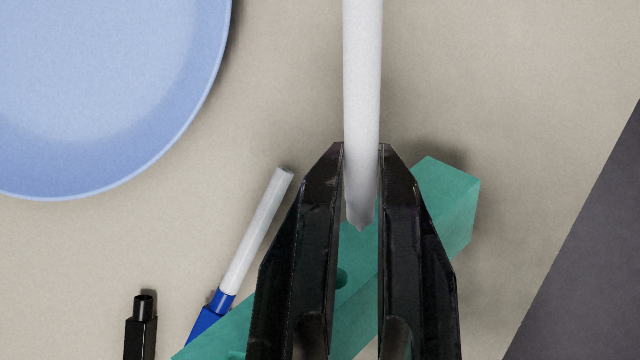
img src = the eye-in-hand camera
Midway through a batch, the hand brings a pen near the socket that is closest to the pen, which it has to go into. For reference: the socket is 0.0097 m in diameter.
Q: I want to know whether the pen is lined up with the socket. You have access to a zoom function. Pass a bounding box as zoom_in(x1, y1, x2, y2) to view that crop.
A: zoom_in(280, 120, 470, 310)
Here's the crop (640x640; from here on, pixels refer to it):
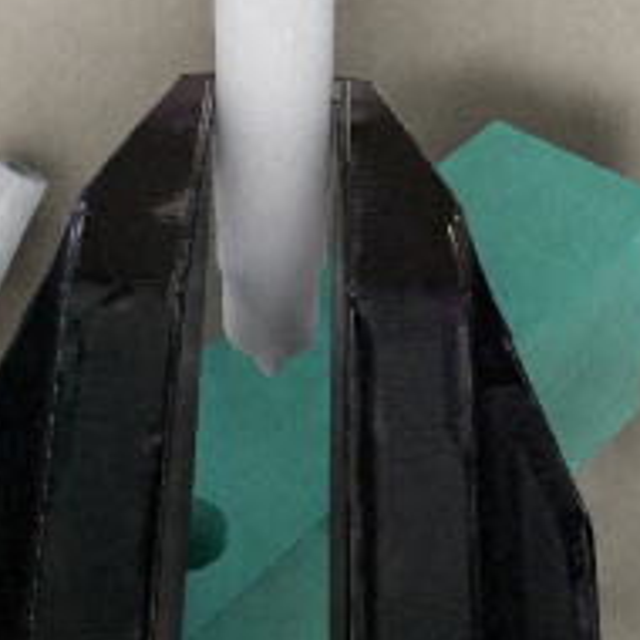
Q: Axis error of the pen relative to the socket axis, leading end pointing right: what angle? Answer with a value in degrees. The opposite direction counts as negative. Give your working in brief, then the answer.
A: Leading end at (270, 371)
30 mm back along its center line: (273, 105)
If it were straight, that would be at (272, 89)
The difference has a component of 0.6 px right
At about 13.03 px/mm, that's 0.6 / 13.03 = 0.0 mm
Its tail end leans asin(0.0 / 30) = 0° that way
Answer: 0
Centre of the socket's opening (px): (178, 532)
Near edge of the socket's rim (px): (178, 573)
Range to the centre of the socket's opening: 18.6 cm
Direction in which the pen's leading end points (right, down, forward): [0.04, 0.74, 0.67]
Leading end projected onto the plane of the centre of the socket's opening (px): (269, 532)
